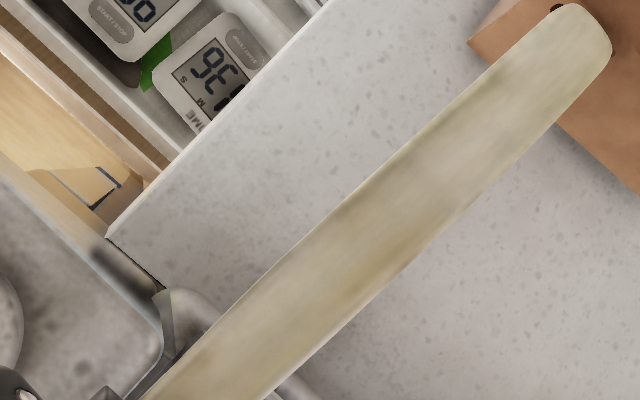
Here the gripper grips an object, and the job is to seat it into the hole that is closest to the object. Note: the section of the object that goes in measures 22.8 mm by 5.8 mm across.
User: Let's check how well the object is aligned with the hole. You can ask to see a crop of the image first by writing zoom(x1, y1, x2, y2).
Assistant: zoom(330, 0, 640, 310)
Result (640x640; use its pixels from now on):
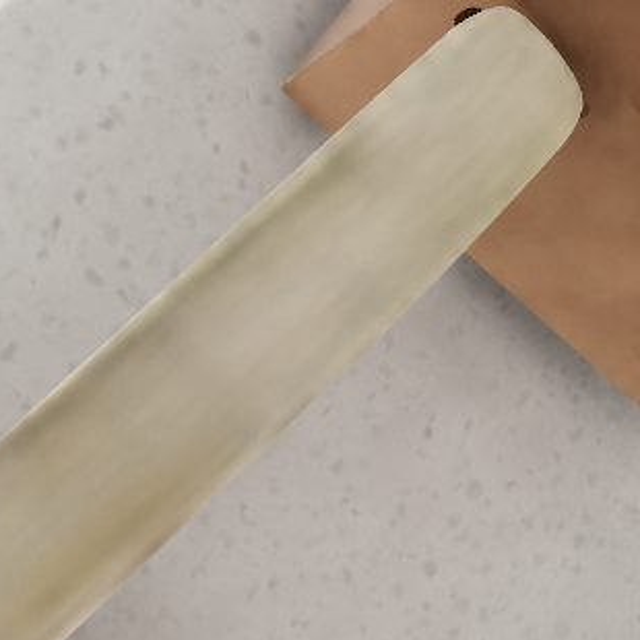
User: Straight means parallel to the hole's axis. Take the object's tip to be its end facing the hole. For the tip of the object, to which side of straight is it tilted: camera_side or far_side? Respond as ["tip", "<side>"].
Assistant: ["tip", "far_side"]
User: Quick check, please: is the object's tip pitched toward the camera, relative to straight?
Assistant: No
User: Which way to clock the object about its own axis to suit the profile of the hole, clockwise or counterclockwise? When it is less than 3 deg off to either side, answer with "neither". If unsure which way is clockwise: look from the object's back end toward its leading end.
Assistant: neither
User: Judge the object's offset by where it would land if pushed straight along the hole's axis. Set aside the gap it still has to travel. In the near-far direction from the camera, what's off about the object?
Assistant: It's too near the camera.
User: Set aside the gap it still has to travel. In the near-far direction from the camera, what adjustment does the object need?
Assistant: Move it farther from the camera.
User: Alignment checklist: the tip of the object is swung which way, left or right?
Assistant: right
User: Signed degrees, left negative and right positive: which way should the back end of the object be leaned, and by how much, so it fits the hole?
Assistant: +7°
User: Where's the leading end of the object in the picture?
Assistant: [545, 49]
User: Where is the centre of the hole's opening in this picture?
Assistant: [521, 65]
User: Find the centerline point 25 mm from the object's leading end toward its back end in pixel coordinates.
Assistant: [434, 156]
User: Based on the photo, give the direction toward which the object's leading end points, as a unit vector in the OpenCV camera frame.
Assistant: [0.72, -0.66, 0.23]
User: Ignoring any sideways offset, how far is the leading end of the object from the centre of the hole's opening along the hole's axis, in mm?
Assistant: 6.3 mm
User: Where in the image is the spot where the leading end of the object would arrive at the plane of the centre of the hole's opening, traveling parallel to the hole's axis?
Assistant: [570, 16]
